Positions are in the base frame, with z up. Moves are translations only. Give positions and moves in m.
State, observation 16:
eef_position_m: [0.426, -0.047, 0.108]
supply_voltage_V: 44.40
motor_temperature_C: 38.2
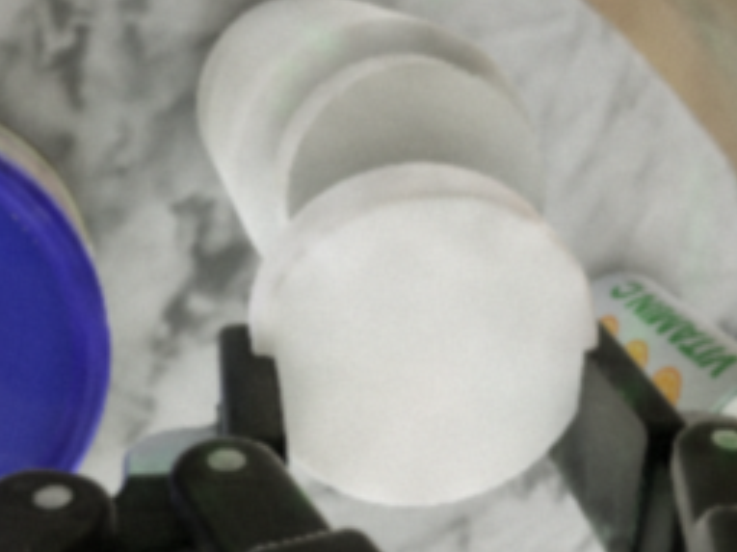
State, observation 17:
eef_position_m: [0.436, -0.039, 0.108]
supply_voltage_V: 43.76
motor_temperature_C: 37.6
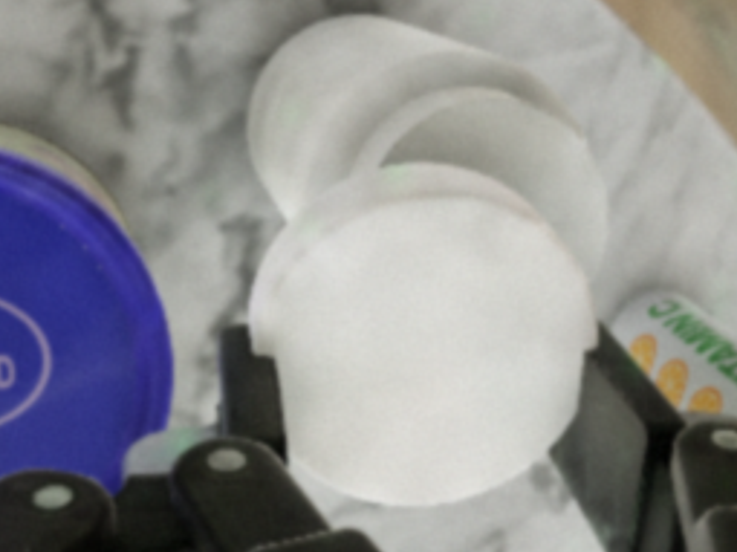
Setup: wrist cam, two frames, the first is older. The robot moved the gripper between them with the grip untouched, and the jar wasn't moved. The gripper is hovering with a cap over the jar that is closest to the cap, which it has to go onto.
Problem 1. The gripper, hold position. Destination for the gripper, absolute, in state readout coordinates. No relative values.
[0.436, -0.039, 0.108]

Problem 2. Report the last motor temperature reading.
37.6 C
